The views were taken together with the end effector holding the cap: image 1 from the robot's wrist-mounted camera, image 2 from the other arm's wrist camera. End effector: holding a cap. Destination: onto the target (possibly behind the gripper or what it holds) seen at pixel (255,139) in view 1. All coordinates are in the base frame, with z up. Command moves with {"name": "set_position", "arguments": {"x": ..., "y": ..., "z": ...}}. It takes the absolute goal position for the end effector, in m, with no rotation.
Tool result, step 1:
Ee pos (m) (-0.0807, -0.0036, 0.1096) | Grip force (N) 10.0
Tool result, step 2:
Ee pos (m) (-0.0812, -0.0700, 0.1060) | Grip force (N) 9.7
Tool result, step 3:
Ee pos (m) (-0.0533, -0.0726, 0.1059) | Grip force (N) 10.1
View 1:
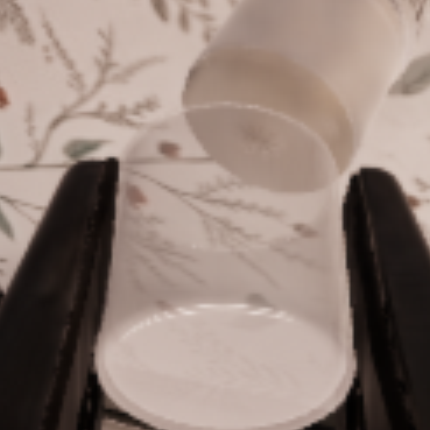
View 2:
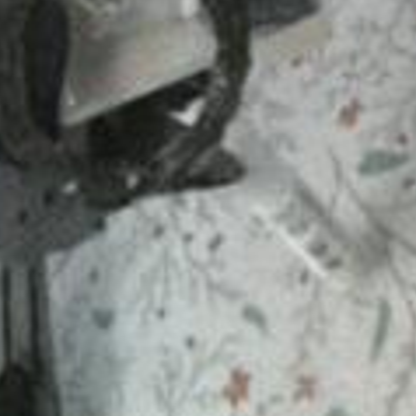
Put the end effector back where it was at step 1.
{"name": "set_position", "arguments": {"x": -0.0807, "y": -0.0036, "z": 0.1096}}
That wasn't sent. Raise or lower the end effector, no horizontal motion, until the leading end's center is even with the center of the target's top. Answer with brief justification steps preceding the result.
Now at (-0.0533, -0.0726, 0.1059)
Move by (0.0000, 0.0000, -0.0077)
x: -0.0533 + 0.0000 = -0.0533
y: -0.0726 + 0.0000 = -0.0726
z: 0.1059 - 0.0077 = 0.0982
Answer: {"name": "set_position", "arguments": {"x": -0.0533, "y": -0.0726, "z": 0.0982}}
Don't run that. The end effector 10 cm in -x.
{"name": "set_position", "arguments": {"x": -0.1533, "y": -0.0726, "z": 0.1059}}
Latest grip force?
10.1 N
